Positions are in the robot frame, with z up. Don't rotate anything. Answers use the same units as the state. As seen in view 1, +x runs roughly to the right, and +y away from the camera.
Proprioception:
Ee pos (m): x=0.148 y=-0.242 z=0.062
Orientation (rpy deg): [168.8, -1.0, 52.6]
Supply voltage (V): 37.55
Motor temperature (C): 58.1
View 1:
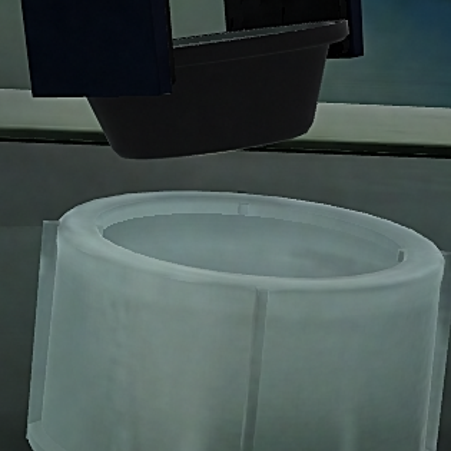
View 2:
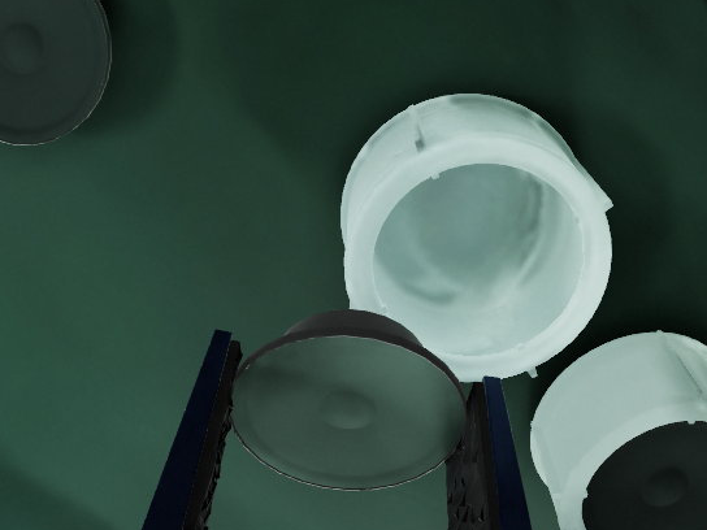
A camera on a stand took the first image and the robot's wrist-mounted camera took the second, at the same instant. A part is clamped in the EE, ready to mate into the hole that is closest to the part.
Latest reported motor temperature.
58.1 C
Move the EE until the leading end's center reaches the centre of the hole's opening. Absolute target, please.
x=0.153 y=-0.278 z=0.056
